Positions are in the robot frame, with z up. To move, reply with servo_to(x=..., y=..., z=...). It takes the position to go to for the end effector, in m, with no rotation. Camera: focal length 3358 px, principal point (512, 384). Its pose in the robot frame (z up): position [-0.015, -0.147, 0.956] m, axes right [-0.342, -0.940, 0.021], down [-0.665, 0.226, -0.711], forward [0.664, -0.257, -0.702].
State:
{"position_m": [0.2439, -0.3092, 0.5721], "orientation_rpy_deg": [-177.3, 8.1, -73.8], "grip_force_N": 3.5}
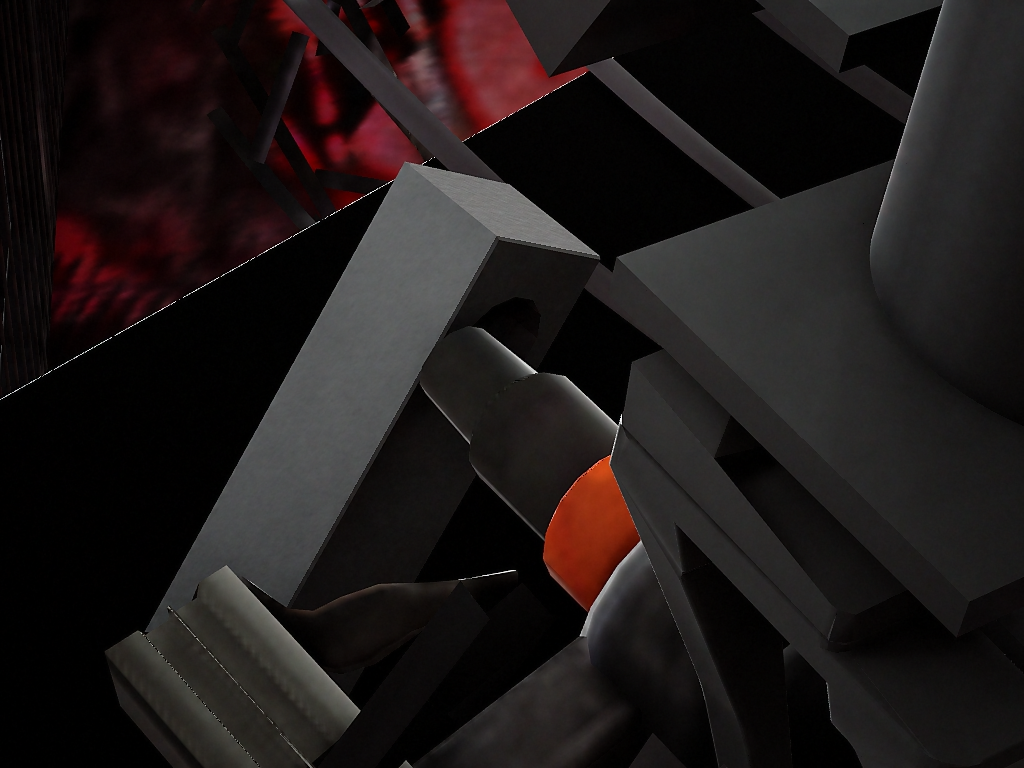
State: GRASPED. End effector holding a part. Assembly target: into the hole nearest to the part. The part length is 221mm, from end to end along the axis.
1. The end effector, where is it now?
[0.2439, -0.3092, 0.5721]
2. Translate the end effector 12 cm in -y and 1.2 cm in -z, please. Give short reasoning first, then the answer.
Now at [0.2439, -0.3092, 0.5721]
Move by [0.0000, -0.1200, -0.0120]
x: 0.2439 + 0.0000 = 0.2439
y: -0.3092 - 0.1200 = -0.4292
z: 0.5721 - 0.0120 = 0.5601
Final answer: servo_to(x=0.2439, y=-0.4292, z=0.5601)
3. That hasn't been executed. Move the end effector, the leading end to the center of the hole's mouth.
servo_to(x=0.2500, y=-0.3188, z=0.5672)
